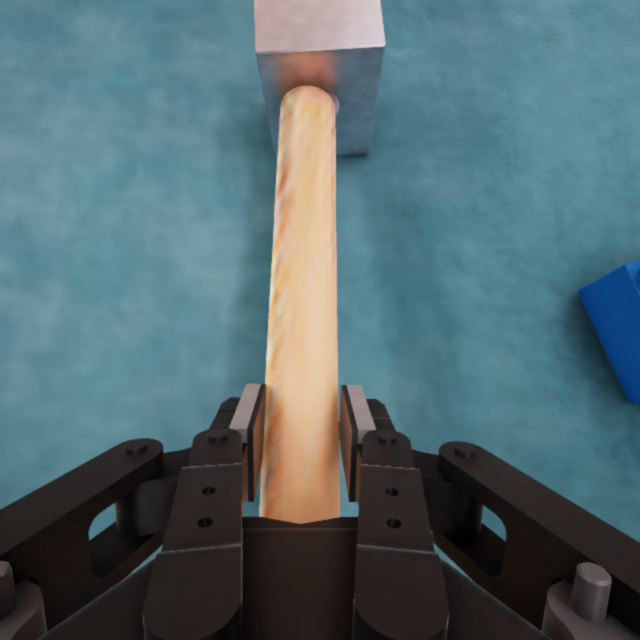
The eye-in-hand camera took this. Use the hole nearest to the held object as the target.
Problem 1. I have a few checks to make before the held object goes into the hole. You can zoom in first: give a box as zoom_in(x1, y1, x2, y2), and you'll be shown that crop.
zoom_in(160, 0, 450, 290)
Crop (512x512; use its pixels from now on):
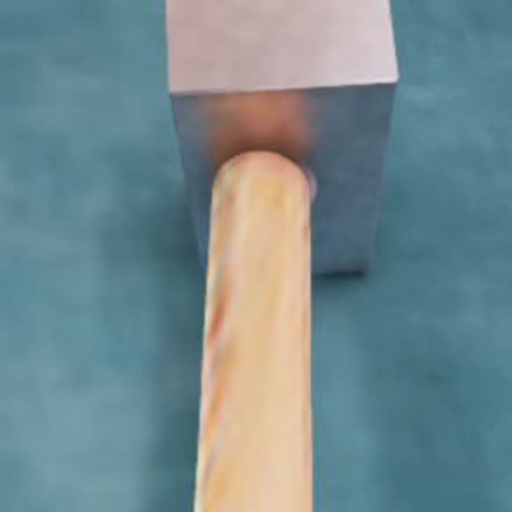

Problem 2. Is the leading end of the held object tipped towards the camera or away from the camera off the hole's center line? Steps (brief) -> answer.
If it were straight, the held object would be seen about 50° from end-on
It's seen about 41° from end-on
Its back end leans 50 - 41 = 9° towards the camera, so its leading end points away from the camera
=> Away

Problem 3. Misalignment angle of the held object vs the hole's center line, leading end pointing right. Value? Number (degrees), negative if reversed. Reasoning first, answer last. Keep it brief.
Leading end at (260, 190)
50 mm back along its center line: (258, 337)
If it were straight, that would be at (272, 355)
The difference has a component of 12.4 px left
At about 3.98 px/mm, that's 12.4 / 3.98 = 3.1 mm
Its back end leans asin(3.1 / 50) = 4° that way, so its leading end points right
=> 4

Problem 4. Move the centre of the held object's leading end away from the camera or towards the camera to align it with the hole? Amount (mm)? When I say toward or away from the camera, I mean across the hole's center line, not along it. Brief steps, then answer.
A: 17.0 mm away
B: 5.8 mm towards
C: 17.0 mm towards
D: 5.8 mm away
Leading end at (260, 190), hole at (266, 191)
Gap along the axis ≈ 4.3 mm
Pushed straight in, it lands at (259, 176)
Its miss has a component of 14.9 px towards the camera
Scale that way ≈ 2.58 px/mm
Offset = 14.9 / 2.58 = 5.8 mm
=> D

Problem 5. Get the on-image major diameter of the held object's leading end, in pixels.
96 px

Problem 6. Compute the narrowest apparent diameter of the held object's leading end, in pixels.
78 px

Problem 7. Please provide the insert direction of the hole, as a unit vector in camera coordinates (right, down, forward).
[-0.07, -0.97, 0.25]

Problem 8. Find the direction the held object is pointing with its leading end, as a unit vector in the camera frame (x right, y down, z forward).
[0.00, -0.92, 0.40]

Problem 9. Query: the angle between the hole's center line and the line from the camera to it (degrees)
50°

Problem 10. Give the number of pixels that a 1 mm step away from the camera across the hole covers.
2.5
